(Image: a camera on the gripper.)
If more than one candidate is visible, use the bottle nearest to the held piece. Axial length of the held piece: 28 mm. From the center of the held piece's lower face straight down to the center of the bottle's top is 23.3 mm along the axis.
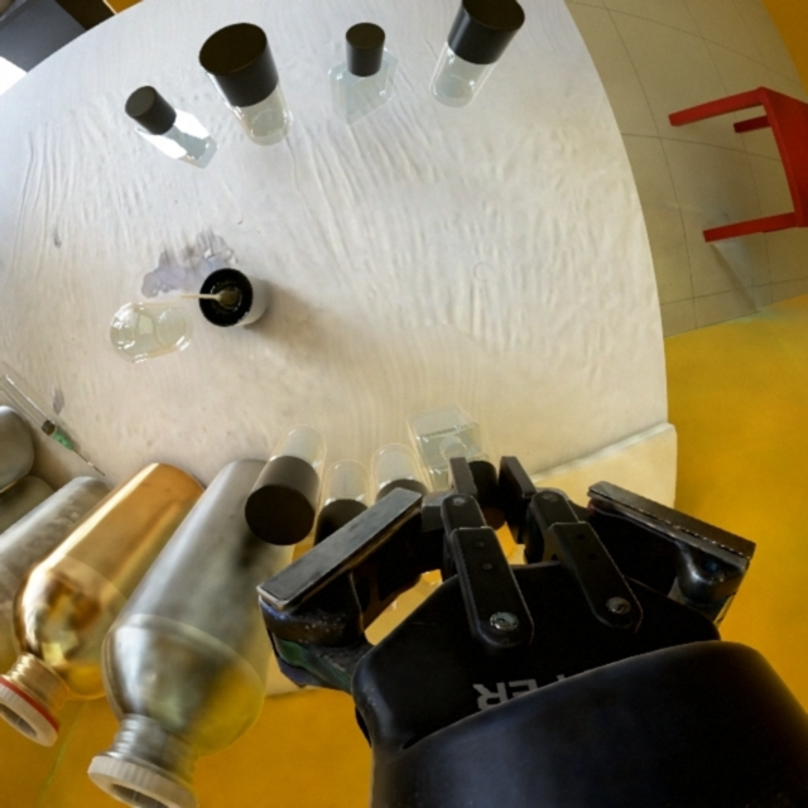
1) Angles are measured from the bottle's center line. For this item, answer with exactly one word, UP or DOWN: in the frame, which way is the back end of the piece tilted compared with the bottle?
DOWN

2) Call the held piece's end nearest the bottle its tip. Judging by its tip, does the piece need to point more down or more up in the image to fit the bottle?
down

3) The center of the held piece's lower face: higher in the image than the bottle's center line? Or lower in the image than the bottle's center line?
lower

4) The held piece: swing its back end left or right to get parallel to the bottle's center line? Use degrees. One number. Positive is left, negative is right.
-6
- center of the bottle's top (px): (456, 454)
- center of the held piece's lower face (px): (476, 475)
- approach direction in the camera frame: [-0.12, -0.24, 0.96]
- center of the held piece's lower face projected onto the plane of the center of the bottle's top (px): (463, 457)
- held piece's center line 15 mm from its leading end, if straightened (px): (486, 489)
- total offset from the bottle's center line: 4.6 mm
